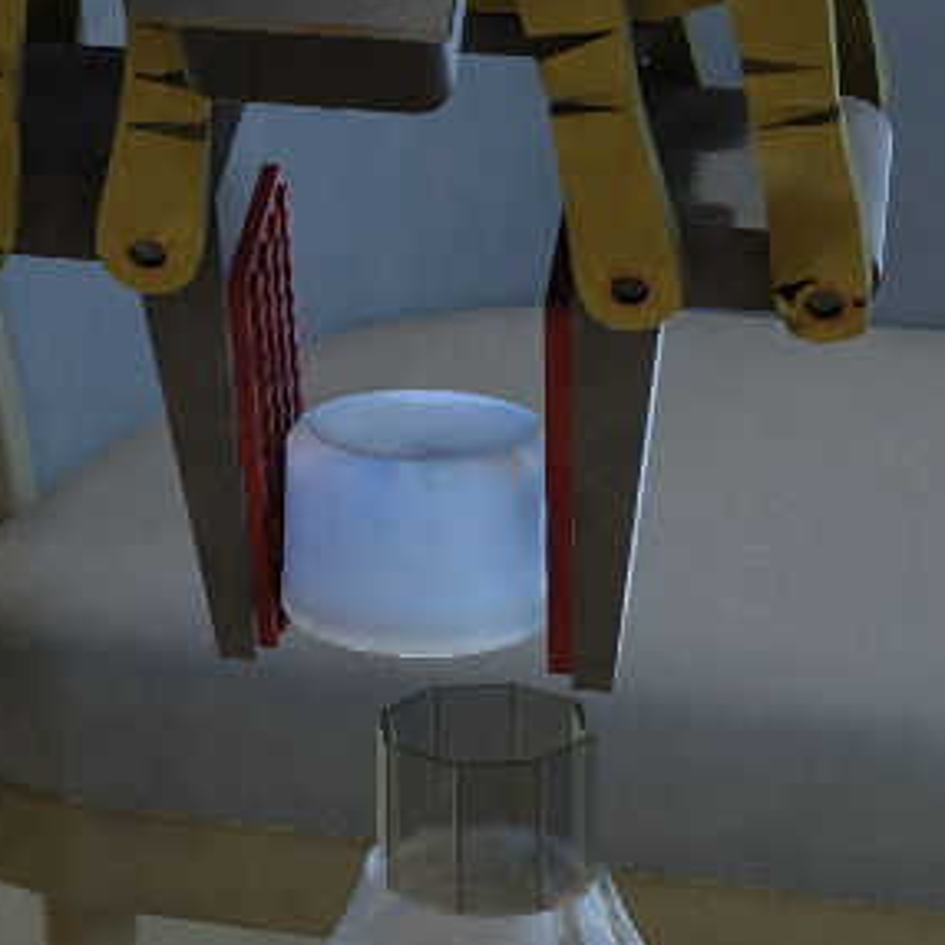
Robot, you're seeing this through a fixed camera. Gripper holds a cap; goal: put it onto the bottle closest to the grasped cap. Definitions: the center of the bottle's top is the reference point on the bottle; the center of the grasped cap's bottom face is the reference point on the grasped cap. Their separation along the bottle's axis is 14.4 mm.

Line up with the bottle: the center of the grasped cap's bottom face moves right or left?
right
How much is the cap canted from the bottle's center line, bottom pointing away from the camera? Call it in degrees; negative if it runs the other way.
0
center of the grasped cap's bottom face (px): (419, 610)
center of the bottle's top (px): (485, 723)
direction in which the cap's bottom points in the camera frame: [-0.02, 0.95, 0.30]
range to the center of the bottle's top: 39.7 cm
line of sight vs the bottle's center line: 67 deg
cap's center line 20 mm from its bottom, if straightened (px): (420, 446)
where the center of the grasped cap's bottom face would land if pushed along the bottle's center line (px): (418, 725)
